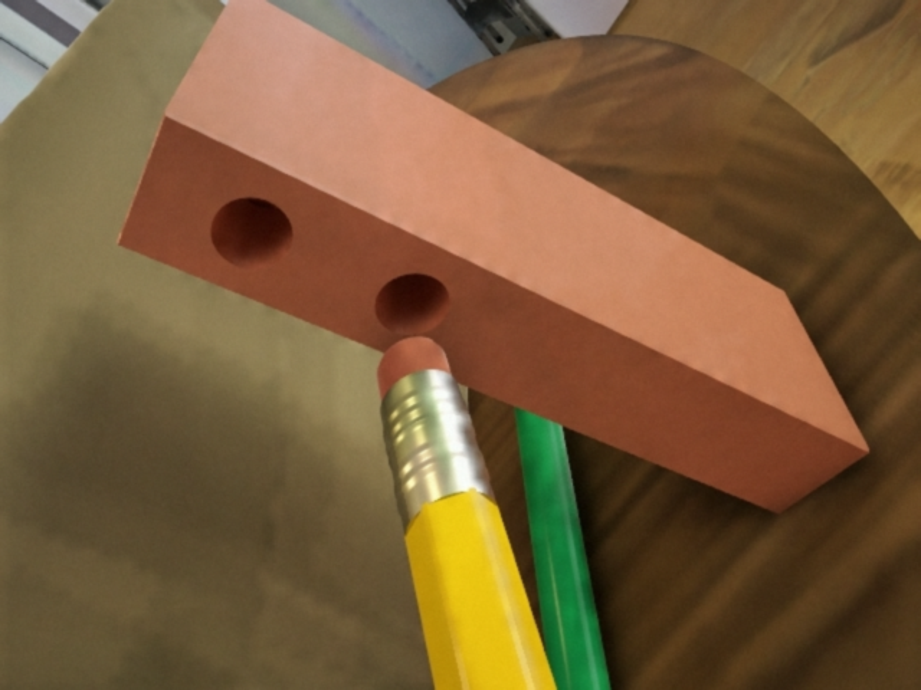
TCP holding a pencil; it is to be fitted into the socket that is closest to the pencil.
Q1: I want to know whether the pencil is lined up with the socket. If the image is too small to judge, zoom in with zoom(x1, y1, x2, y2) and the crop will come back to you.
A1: zoom(60, 70, 630, 640)
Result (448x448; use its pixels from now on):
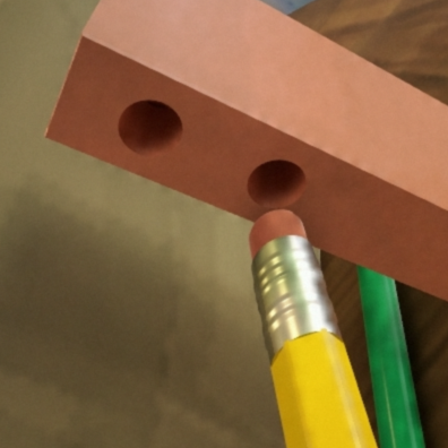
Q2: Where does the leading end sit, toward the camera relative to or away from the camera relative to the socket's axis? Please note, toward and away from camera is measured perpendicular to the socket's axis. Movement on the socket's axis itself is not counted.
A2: Toward
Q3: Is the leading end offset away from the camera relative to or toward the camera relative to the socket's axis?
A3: Toward
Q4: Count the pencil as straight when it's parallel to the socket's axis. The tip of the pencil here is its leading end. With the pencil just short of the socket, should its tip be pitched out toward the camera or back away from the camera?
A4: Out toward the camera
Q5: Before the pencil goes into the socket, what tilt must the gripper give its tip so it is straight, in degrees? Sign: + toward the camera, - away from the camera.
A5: +3°
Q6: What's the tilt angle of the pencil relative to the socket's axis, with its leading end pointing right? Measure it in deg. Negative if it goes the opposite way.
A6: -11
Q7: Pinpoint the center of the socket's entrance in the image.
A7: (276, 184)
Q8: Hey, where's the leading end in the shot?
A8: (274, 228)
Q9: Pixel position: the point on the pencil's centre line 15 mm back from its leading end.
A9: (300, 328)
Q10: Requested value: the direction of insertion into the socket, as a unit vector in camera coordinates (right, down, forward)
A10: [-0.02, -0.68, 0.74]
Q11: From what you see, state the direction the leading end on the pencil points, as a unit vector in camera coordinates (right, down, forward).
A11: [-0.22, -0.63, 0.74]
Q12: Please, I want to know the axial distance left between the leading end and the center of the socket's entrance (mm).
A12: 11.1
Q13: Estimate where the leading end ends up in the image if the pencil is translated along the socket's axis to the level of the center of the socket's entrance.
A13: (276, 169)
